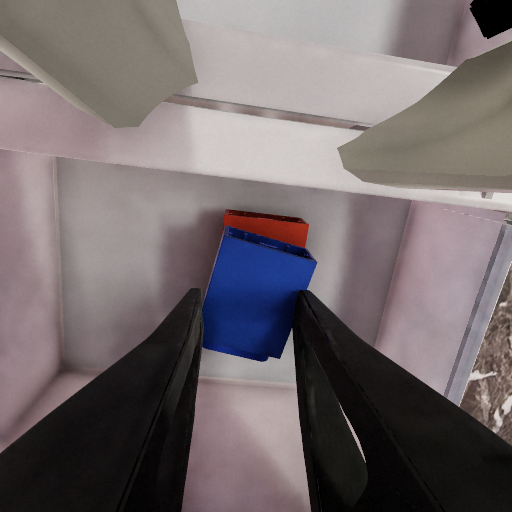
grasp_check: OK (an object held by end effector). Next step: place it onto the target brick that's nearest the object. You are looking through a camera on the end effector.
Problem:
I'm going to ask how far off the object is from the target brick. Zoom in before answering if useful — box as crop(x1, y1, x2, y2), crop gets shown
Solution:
crop(130, 130, 390, 390)
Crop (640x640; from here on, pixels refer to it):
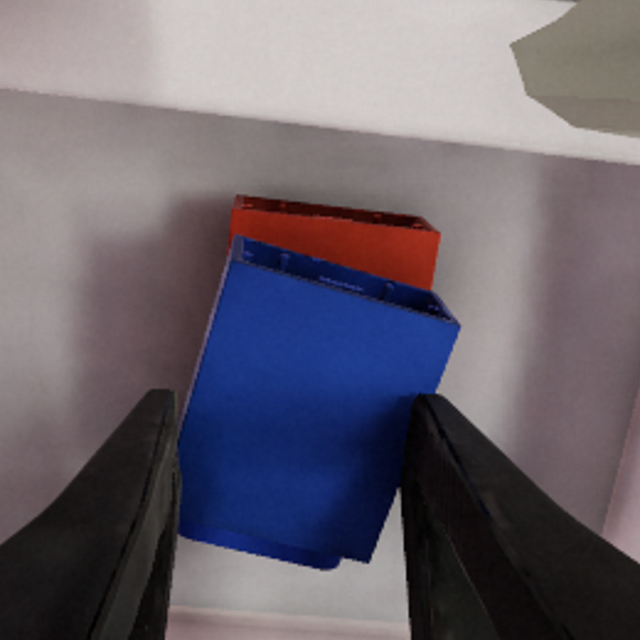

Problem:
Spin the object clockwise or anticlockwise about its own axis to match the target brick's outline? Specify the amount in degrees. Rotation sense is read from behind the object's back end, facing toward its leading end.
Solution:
10.2° anticlockwise

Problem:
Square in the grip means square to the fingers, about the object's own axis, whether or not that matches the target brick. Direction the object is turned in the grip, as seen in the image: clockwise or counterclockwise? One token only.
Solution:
clockwise

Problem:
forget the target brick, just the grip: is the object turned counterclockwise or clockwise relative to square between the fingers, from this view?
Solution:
clockwise

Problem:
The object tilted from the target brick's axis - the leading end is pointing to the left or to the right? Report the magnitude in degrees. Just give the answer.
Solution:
0.5° left

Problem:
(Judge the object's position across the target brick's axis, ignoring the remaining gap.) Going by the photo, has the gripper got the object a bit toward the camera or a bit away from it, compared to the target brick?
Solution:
A bit away from the camera, 5 mm.

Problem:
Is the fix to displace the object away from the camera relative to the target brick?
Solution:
No

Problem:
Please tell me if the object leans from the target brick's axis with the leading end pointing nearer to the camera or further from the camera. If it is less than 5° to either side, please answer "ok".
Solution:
ok

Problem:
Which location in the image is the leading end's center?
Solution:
x=299, y=378

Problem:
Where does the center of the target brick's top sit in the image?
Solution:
x=321, y=342

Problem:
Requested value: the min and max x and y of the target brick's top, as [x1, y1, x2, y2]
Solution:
[206, 206, 443, 464]

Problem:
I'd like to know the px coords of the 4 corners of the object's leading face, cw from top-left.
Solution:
x=234, y=232, x=436, y=292, x=356, y=506, x=168, y=460

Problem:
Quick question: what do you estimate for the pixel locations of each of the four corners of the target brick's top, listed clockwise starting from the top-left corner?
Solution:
x=230, y=206, x=443, y=232, x=403, y=464, x=206, y=445

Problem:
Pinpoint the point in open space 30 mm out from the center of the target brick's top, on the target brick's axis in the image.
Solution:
x=337, y=421

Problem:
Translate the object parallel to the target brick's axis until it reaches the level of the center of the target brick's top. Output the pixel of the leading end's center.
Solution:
x=299, y=374

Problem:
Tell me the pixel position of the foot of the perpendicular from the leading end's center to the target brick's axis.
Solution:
x=322, y=345

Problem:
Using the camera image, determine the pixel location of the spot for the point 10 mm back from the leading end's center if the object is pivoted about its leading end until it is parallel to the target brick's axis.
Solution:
x=301, y=403
